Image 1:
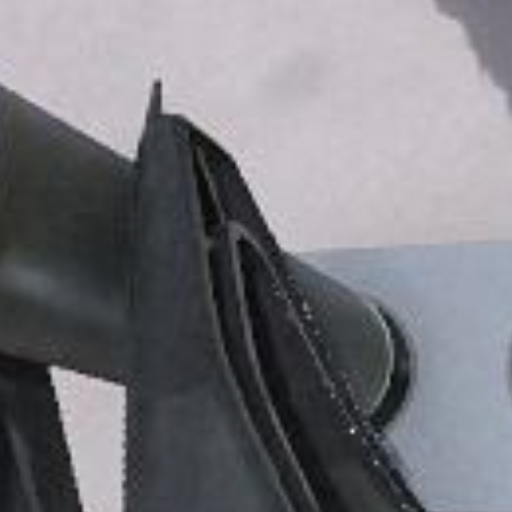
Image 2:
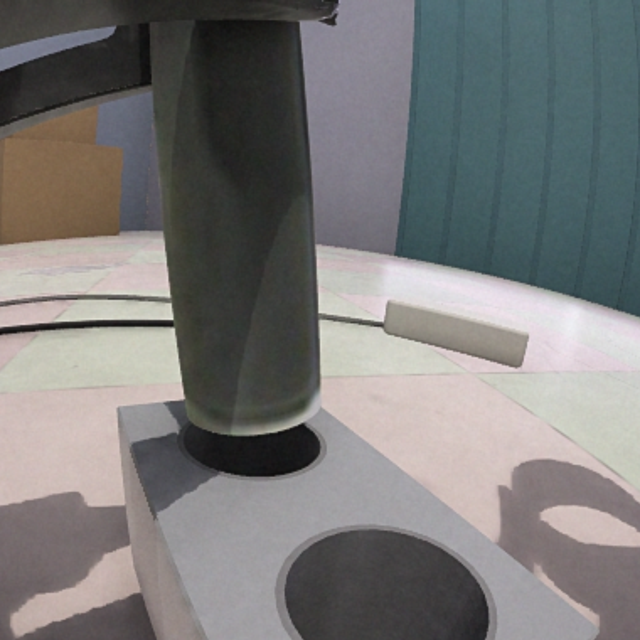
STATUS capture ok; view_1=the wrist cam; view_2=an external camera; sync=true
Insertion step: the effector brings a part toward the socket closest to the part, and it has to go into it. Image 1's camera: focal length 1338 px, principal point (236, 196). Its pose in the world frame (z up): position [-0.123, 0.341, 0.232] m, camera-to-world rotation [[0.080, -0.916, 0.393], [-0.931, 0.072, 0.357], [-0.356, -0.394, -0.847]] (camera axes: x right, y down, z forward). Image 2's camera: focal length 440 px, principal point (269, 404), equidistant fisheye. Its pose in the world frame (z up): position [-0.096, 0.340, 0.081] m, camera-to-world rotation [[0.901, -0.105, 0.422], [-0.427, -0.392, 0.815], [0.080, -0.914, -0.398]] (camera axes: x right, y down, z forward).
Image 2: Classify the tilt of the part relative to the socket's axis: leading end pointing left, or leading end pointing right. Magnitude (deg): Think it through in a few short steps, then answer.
Leading end at (253, 405)
50 mm back along its center line: (229, 99)
If it were straight, that would be at (278, 98)
The difference has a component of 49.1 px left
At about 6.68 px/mm, that's 49.1 / 6.68 = 7.4 mm
Its back end leans asin(7.4 / 50) = 9° that way, so its leading end points right
Final answer: right, 9 degrees

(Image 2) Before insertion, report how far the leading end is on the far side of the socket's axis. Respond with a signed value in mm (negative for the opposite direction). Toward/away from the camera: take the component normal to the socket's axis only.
0.0
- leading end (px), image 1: (318, 360)
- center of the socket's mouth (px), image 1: (332, 372)
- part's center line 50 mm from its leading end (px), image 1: (158, 291)
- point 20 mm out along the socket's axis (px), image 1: (290, 331)
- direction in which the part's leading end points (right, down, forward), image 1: [0.42, 0.26, 0.87]
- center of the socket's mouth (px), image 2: (252, 439)
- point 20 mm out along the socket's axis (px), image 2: (260, 328)
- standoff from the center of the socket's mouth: 6.5 mm
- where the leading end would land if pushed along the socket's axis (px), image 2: (251, 439)
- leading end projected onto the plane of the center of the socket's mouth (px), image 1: (332, 373)
